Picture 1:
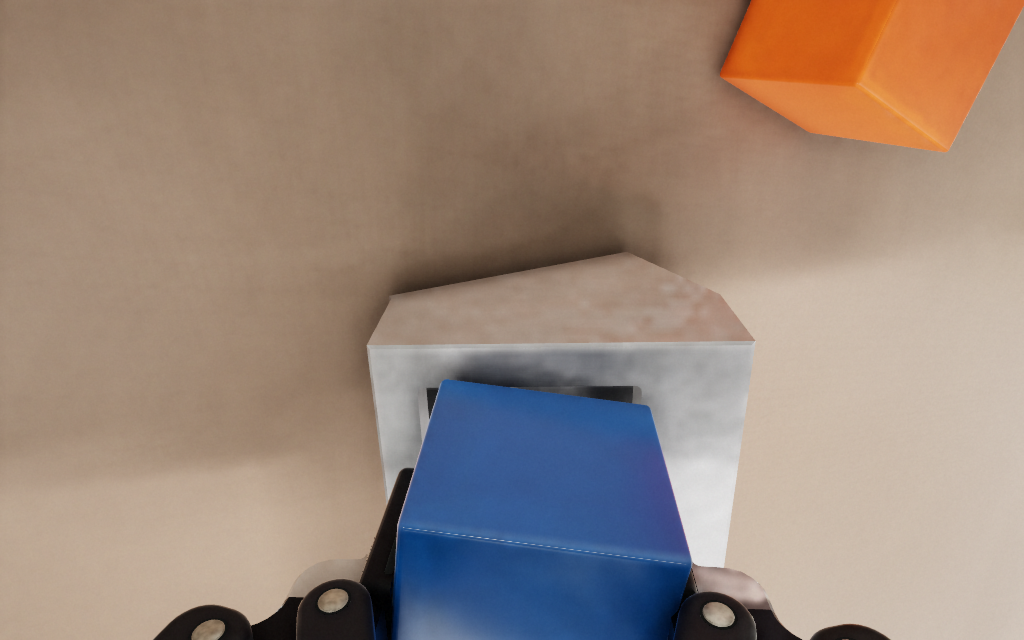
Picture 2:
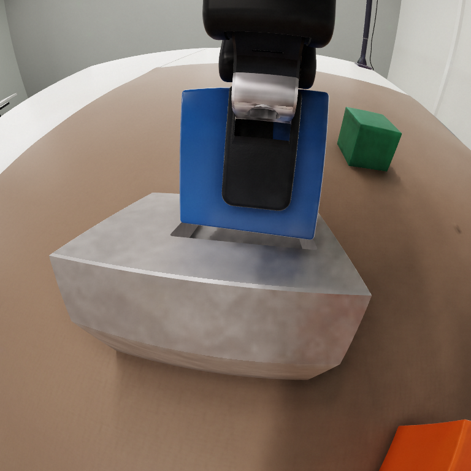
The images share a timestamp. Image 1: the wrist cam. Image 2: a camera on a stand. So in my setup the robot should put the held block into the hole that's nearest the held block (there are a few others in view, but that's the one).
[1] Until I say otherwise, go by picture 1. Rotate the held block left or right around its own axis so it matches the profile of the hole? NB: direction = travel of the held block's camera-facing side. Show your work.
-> Across its leading end, its midline runs from (434, 462) to (630, 487)
Matched to the hole, that would run from (434, 473) to (632, 476)
So it's rolled about 8° right
Answer: Left

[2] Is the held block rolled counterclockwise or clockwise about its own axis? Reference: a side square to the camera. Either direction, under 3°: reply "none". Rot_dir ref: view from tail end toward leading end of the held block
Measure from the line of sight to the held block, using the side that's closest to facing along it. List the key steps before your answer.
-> Across its leading end, its midline runs from (434, 462) to (630, 487)
Square to the camera, that would run from (434, 470) to (632, 479)
So it's rolled about 6° clockwise
Answer: Clockwise

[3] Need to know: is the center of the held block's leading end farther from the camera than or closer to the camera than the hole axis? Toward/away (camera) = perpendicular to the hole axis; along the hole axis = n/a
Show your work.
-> Picture 1: leading end at (532, 474), hole at (530, 479)
Picture 2: leading end at (255, 213), hole at (247, 218)
Let g be the gap along the axis, d the offset away from picture 1's camera, and s the offset to the right in picture 1
s ≈ 0.6 mm
In picture 1 it looks -1.0 mm out along the axis: 0.61 g + 0.8 d = -1.0
In picture 2 it looks 2.3 mm out along the axis: 0.95 g + 0.01 d - 0.32 s = 2.3
Solving: g = 2.7 mm, d = -3.3 mm
Answer: Closer

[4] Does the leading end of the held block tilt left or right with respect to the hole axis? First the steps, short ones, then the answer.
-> Leading end at (532, 474)
30 mm back along its center line: (529, 566)
If it were straight, that would be at (533, 565)
The difference has a component of 4.1 px left
At about 4.89 px/mm, that's 4.1 / 4.89 = 0.8 mm
Its tail end leans asin(0.8 / 30) = 2° that way, so its leading end points right
Answer: Right

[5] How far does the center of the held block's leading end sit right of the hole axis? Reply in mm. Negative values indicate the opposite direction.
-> 0.6
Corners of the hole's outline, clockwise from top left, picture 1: (416, 387), (642, 385), (630, 560), (433, 560)
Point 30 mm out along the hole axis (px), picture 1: (530, 568)
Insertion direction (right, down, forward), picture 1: [0.02, -0.40, 0.92]
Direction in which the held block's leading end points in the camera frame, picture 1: [0.05, -0.41, 0.91]
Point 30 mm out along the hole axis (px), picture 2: (252, 150)
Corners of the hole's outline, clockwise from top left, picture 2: (203, 199), (298, 208), (318, 250), (168, 235)
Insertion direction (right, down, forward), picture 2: [-0.06, 0.92, 0.39]
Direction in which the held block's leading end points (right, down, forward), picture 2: [-0.05, 0.93, 0.36]
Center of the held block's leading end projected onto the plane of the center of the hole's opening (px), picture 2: (254, 219)
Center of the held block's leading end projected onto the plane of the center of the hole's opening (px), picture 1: (532, 468)
